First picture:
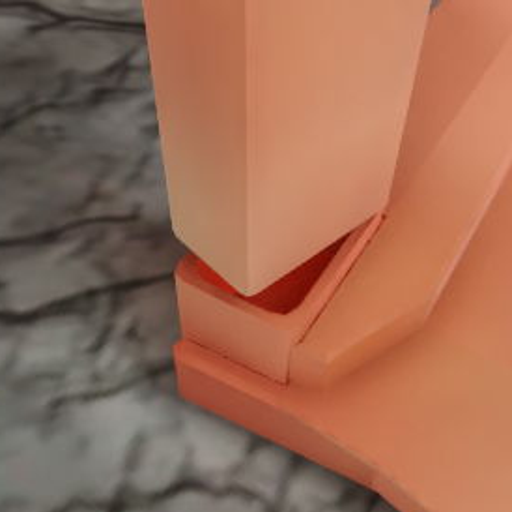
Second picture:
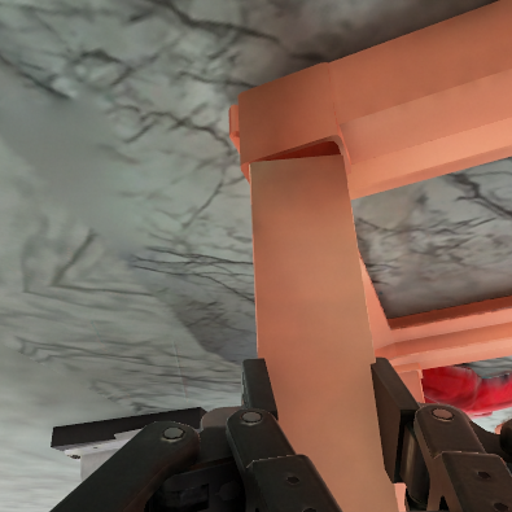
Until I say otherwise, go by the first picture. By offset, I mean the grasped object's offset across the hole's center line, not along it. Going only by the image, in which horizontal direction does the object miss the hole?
Leftward
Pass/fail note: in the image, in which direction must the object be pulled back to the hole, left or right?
Right
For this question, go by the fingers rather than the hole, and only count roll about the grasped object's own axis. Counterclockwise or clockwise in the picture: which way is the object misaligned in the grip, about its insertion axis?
counterclockwise
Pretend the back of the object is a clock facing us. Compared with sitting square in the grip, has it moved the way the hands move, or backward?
It has moved backward, 7°.
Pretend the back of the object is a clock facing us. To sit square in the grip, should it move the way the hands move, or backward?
It should move the way the hands move, 7°.
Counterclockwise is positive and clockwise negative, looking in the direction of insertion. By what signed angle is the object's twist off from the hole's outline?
-18°
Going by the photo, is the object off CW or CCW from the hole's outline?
It's off 18° CW.
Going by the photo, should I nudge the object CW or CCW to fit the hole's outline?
Nudge it 18° CCW.
